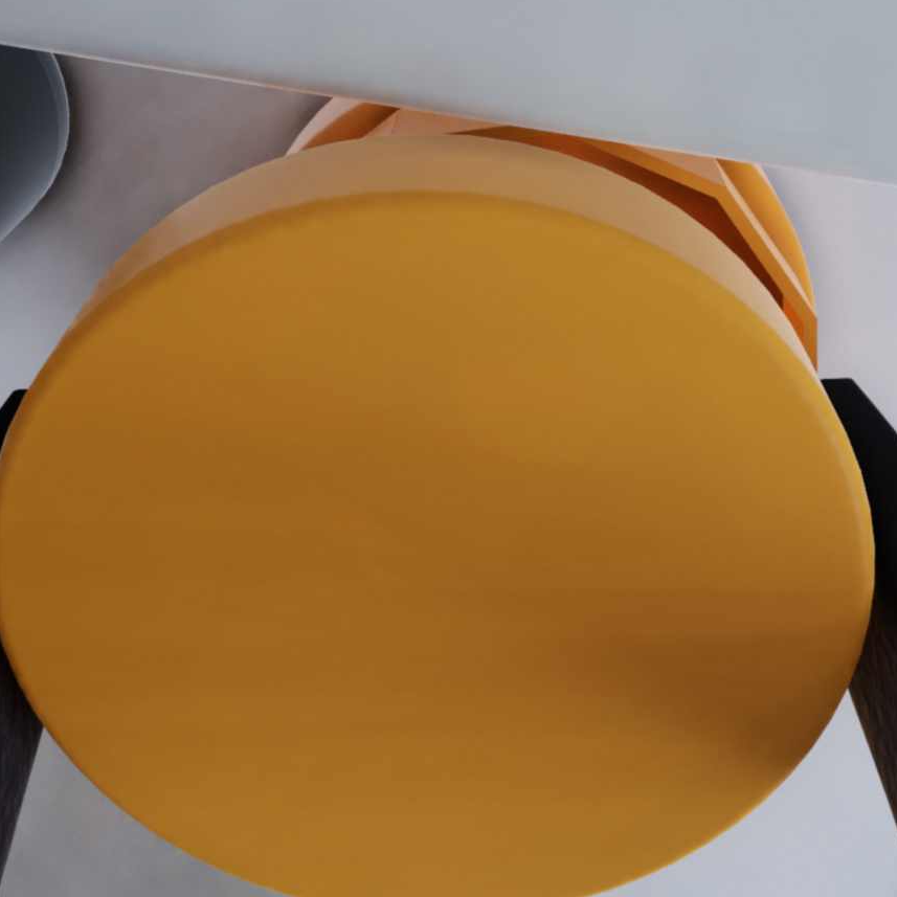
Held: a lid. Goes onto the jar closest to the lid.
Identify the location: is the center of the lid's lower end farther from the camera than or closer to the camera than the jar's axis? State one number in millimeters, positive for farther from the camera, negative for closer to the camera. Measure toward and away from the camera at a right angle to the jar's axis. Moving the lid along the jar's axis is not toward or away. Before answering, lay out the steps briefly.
Leading end at (431, 514), jar at (513, 422)
Gap along the axis ≈ 21.8 mm
Pushed straight on, it lands at (444, 409)
Its miss has a component of 8.0 px closer to the camera
Scale that way ≈ 8.13 px/mm
Offset = 8.0 / 8.13 = 1.0 mm
So: -1.0

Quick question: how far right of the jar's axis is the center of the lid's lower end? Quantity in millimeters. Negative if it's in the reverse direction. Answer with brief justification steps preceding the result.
Leading end at (431, 514), jar at (513, 422)
Gap along the axis ≈ 21.8 mm
Pushed straight on, it lands at (444, 409)
Its miss has a component of 69.3 px left
Scale that way ≈ 9.17 px/mm
Offset = 69.3 / 9.17 = 7.6 mm
So: -7.6

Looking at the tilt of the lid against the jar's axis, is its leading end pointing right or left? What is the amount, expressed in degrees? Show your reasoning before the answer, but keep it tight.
Leading end at (431, 514)
10 mm back along its center line: (428, 577)
If it were straight, that would be at (424, 575)
The difference has a component of 3.4 px right
At about 11.43 px/mm, that's 3.4 / 11.43 = 0.3 mm
Its tail end leans asin(0.3 / 10) = 2° that way, so its leading end points left
So: 2° left

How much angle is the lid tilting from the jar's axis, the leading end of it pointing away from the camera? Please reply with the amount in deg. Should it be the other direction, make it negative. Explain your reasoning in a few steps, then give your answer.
Leading end at (431, 514)
10 mm back along its center line: (428, 577)
If it were straight, that would be at (424, 575)
The difference has a component of 2.3 px farther from the camera
At about 9.48 px/mm, that's 2.3 / 9.48 = 0.2 mm
Its tail end leans asin(0.2 / 10) = 1° that way, so its leading end points closer to the camera
So: -1
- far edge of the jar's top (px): (493, 665)
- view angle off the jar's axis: 28°
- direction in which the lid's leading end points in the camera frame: [0.03, -0.49, 0.87]
